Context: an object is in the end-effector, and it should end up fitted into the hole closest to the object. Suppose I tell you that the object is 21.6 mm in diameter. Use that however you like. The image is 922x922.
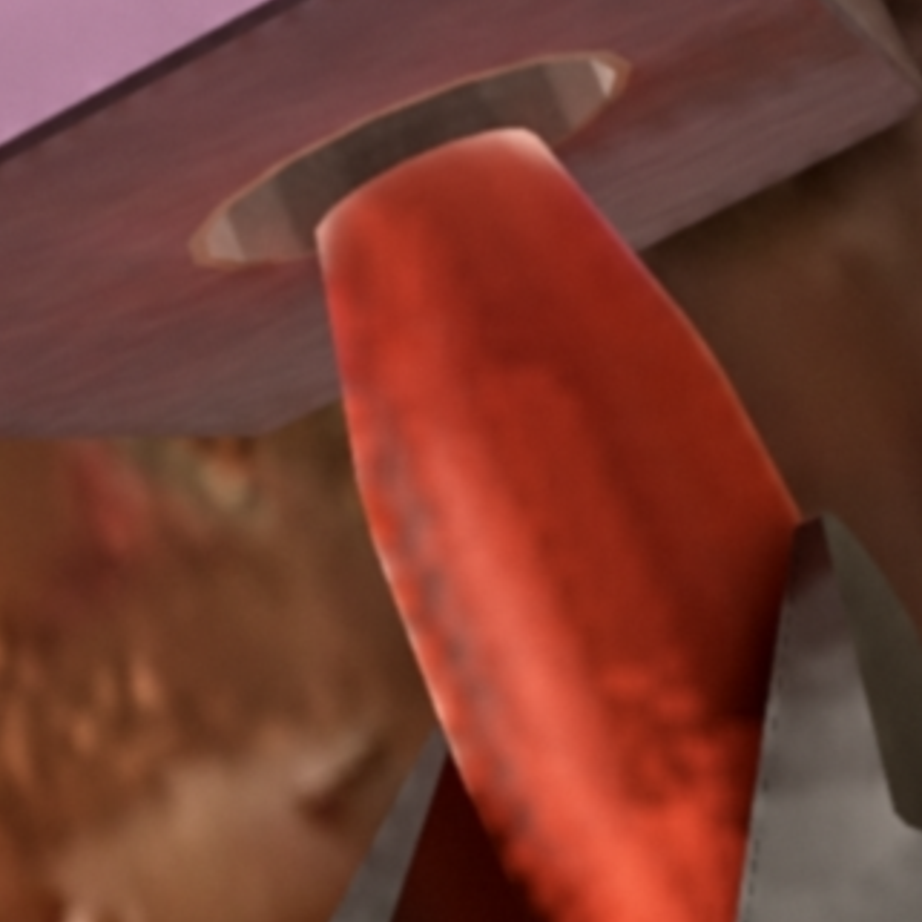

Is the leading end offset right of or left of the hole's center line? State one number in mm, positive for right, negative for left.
0.2
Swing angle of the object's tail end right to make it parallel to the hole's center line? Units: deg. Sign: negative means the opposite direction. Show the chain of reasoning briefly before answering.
Leading end at (427, 190)
30 mm back along its center line: (659, 701)
If it were straight, that would be at (649, 707)
The difference has a component of 12.0 px right
At about 19.17 px/mm, that's 12.0 / 19.17 = 0.6 mm
Its tail end leans asin(0.6 / 30) = 1° that way, so its leading end points left
Final answer: -1
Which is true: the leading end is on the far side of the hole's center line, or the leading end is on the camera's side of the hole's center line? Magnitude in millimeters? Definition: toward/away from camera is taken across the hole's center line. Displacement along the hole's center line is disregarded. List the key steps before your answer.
Leading end at (427, 190), hole at (412, 164)
Gap along the axis ≈ 0.5 mm
Pushed straight in, it lands at (424, 182)
Its miss has a component of 21.4 px away from the camera
Scale that way ≈ 4.12 px/mm
Offset = 21.4 / 4.12 = 5.2 mm
Final answer: far side, 5.2 mm
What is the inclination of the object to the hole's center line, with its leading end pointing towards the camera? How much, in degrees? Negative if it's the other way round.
-3
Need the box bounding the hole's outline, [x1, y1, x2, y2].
[205, 59, 612, 262]
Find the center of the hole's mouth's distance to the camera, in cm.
12.9 cm
